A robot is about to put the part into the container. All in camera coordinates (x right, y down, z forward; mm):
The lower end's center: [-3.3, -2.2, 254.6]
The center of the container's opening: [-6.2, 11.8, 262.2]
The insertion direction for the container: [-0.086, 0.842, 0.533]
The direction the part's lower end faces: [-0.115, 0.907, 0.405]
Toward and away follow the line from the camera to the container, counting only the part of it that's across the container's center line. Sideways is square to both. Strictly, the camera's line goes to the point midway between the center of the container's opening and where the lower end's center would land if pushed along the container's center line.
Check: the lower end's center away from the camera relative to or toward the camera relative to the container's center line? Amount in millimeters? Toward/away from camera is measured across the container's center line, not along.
away, 1 mm
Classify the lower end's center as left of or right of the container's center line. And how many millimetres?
right, 2 mm
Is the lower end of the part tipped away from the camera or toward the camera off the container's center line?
toward
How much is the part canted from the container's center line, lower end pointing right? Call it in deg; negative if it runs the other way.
-1
